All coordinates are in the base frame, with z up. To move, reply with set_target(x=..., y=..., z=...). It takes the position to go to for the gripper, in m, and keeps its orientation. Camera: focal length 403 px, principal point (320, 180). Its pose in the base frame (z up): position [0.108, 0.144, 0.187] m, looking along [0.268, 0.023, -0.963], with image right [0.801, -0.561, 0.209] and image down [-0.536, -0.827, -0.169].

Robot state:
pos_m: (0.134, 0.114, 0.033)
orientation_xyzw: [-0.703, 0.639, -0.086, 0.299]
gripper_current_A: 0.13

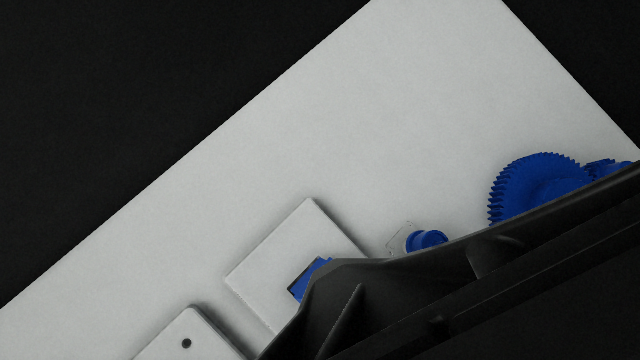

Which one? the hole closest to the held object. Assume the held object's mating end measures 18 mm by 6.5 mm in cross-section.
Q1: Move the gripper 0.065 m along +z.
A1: set_target(x=0.134, y=0.114, z=0.098)
